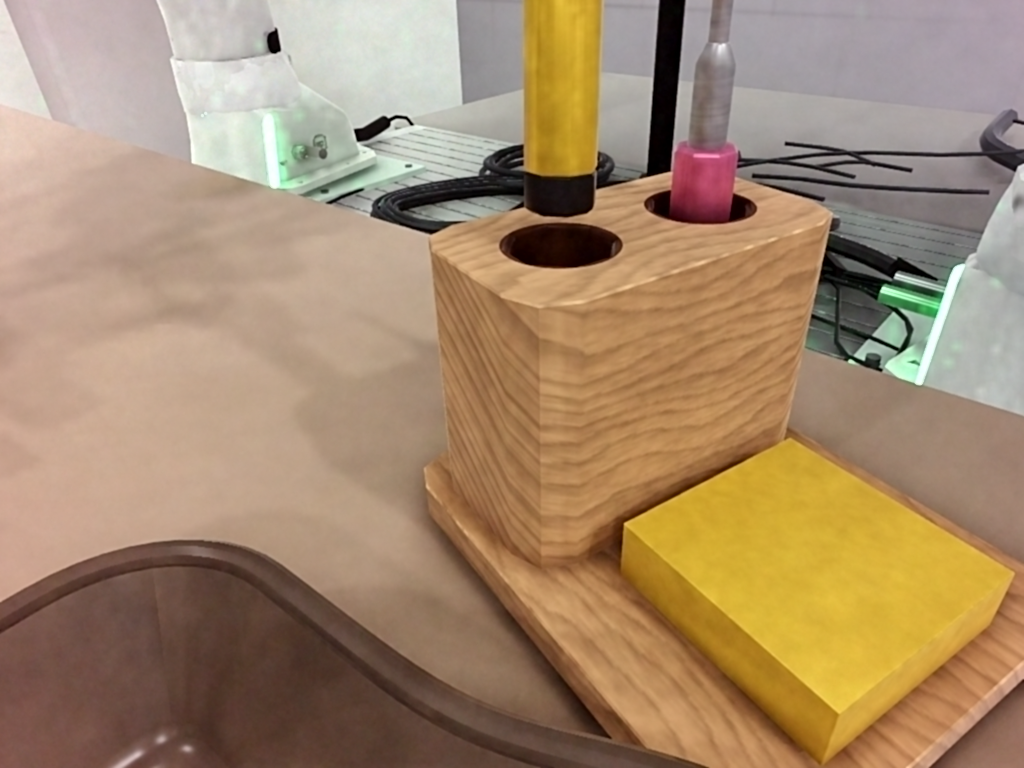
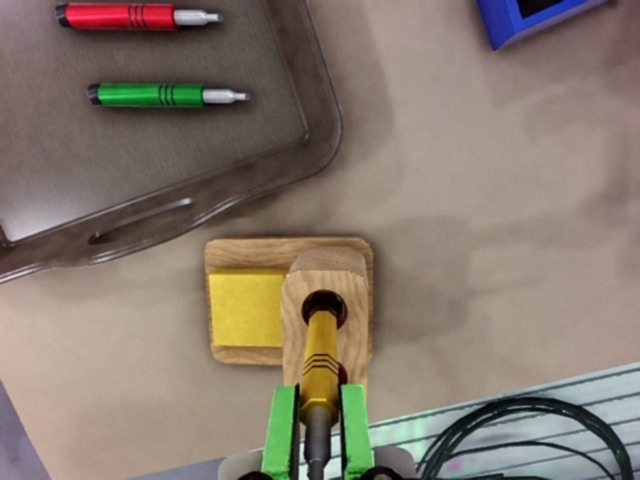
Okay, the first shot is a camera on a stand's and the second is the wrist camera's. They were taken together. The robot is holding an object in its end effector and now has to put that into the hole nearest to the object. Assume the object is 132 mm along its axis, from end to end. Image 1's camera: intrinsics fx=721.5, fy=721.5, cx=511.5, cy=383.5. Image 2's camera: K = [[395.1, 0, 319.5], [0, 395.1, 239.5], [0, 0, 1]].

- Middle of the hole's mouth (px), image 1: (560, 244)
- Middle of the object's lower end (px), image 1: (559, 209)
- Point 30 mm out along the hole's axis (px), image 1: (561, 82)
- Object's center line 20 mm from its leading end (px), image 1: (562, 98)
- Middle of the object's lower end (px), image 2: (323, 316)
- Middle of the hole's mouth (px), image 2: (324, 311)
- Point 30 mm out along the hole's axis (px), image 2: (319, 335)
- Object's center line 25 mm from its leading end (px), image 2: (322, 340)
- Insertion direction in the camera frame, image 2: [0.09, -0.19, 0.98]
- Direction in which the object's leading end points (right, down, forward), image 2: [0.03, -0.25, 0.97]
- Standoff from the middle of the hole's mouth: 7.0 mm
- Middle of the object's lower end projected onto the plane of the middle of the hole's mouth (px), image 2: (324, 311)
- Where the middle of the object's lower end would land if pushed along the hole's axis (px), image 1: (559, 244)
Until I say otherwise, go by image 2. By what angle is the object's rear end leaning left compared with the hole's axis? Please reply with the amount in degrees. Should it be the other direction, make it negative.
-4
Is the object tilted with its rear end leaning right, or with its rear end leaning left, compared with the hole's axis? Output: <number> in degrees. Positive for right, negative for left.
4
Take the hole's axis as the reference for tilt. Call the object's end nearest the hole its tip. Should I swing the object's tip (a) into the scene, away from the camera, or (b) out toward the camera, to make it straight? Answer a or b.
a
